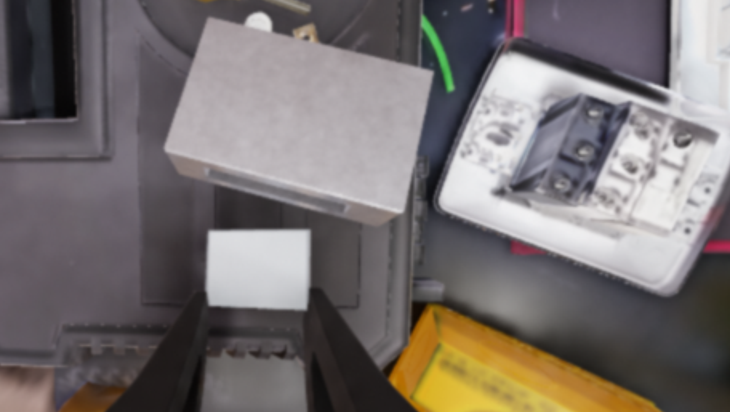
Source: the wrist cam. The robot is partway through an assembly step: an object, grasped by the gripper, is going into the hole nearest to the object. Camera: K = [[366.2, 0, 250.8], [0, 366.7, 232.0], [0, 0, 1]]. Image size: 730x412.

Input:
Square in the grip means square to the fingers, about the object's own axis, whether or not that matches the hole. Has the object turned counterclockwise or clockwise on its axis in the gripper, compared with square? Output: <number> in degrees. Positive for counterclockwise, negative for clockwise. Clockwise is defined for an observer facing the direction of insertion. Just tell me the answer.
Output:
+14
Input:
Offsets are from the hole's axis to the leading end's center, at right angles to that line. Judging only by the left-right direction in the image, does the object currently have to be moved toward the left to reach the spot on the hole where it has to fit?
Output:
No
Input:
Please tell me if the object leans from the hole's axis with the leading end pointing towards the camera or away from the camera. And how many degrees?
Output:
Towards, 1°
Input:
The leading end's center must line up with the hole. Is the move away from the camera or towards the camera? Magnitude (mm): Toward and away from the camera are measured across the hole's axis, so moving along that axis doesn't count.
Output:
Towards, 20.9 mm
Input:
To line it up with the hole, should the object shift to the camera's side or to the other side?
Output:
the camera's side
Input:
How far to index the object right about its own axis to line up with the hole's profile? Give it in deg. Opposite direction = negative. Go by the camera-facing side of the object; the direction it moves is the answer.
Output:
+13
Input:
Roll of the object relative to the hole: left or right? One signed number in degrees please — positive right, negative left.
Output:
-13
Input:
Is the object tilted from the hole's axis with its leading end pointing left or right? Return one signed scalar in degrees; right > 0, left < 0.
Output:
-14
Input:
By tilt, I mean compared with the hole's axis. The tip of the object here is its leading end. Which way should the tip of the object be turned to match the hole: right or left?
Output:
Right
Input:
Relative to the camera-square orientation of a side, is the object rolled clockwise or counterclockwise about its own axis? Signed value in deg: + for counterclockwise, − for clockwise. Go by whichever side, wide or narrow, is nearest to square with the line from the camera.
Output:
+13
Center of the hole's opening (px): [275, 191]
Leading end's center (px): [257, 230]
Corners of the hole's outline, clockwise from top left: [203, 167], [351, 206], [343, 213], [207, 177]
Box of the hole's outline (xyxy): [203, 167, 351, 213]
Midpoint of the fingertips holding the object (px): [256, 304]
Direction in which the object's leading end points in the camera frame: [0.03, -0.99, 0.14]
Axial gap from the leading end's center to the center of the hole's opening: 5.7 mm
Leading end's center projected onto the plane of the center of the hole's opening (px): [263, 210]
